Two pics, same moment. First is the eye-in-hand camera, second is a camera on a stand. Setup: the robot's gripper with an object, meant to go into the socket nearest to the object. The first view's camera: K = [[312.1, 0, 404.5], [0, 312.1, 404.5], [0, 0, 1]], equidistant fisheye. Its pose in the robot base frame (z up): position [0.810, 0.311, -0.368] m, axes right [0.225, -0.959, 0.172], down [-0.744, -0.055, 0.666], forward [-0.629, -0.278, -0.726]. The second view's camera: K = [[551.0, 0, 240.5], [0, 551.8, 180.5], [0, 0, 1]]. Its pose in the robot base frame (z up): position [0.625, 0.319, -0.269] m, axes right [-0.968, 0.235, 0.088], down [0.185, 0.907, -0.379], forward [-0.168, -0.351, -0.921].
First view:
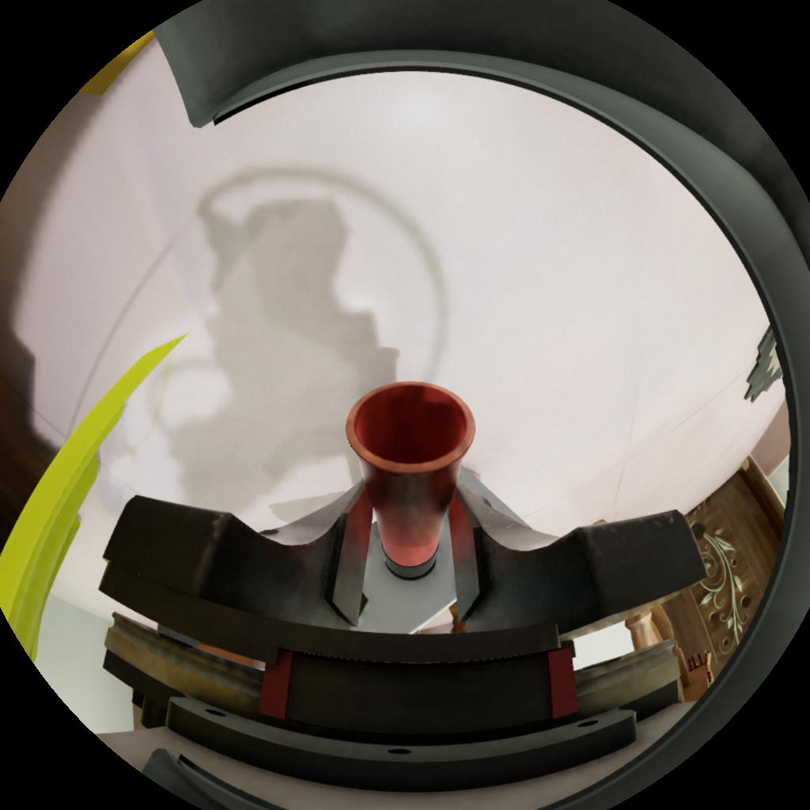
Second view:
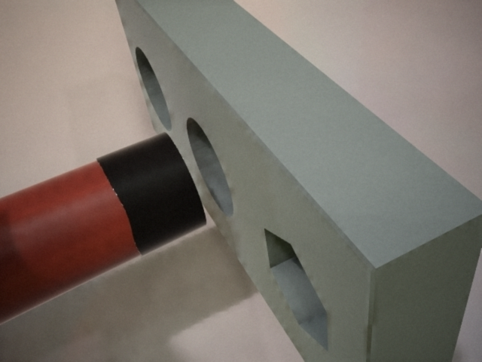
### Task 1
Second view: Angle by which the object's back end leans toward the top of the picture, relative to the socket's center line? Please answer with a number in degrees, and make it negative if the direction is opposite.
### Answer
-1
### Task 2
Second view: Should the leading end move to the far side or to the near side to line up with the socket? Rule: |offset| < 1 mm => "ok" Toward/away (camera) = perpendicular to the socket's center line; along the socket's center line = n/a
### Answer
Far side
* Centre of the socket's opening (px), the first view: (410, 556)
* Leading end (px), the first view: (410, 553)
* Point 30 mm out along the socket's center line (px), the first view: (411, 540)
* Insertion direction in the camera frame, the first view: [0.00, 0.74, 0.68]
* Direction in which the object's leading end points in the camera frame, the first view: [0.01, 0.75, 0.66]
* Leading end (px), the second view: (184, 179)
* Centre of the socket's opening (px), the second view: (209, 168)
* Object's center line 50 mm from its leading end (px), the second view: (42, 241)
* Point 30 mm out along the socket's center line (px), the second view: (128, 202)
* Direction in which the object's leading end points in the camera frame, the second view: [0.89, -0.40, 0.23]
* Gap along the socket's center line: 9.6 mm
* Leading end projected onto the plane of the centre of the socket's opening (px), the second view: (210, 168)
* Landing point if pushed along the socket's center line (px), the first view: (409, 558)
